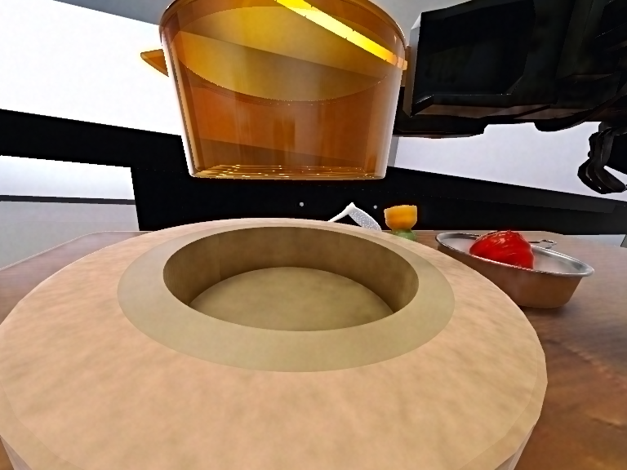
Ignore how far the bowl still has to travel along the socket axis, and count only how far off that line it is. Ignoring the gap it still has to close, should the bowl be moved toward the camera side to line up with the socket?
Yes
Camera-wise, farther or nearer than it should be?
Farther
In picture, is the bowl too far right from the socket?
No
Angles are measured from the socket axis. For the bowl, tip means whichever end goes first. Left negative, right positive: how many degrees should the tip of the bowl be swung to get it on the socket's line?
-4°
